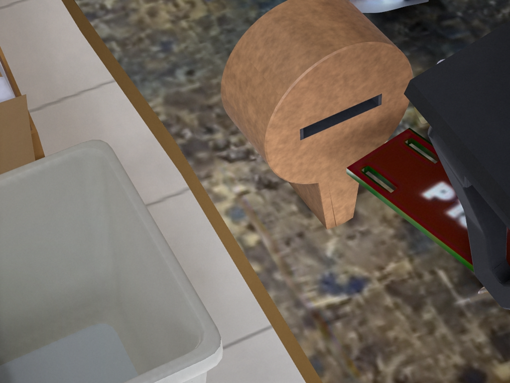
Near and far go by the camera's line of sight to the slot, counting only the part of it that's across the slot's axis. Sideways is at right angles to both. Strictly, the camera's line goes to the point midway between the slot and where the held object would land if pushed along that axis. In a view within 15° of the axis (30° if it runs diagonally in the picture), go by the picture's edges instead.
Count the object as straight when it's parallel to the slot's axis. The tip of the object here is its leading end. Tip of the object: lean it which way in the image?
Right
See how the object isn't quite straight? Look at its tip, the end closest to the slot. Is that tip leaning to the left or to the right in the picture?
Left
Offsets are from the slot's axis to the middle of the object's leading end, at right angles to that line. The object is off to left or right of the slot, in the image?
Right
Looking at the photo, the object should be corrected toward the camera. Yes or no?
No
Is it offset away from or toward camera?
Toward
